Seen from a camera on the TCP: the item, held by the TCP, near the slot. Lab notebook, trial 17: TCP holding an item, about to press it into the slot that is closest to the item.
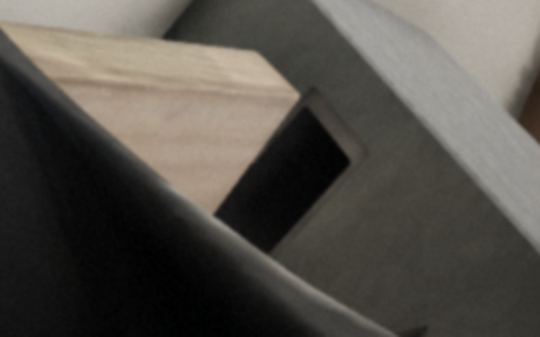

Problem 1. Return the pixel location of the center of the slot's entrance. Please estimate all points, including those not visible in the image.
(268,199)

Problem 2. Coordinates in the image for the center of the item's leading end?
(232,138)

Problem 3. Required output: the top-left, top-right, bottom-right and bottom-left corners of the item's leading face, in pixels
(256,50), (302,95), (207,225), (166,178)

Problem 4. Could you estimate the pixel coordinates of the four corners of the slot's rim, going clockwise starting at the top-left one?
(305,104), (352,162), (229,296), (191,234)

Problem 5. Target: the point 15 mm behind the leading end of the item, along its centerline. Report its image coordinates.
(137,134)

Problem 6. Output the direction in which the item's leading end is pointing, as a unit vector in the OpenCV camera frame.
[0.72, 0.09, 0.69]

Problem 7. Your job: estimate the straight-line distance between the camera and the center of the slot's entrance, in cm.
14.5 cm

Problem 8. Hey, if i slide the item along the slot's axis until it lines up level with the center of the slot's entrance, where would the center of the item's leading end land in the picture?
(307,172)

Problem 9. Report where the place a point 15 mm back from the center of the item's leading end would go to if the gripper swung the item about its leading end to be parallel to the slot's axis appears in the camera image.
(128,92)

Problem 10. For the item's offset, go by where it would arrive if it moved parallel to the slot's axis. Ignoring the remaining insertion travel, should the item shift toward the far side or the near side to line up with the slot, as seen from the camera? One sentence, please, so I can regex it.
It should shift toward the far side.

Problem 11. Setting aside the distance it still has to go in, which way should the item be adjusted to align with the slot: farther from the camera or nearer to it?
Farther

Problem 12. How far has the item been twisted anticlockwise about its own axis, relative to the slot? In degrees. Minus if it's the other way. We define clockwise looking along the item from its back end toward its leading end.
1

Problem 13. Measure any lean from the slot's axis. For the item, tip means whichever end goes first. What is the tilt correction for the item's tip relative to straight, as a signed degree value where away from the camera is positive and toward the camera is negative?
-11°
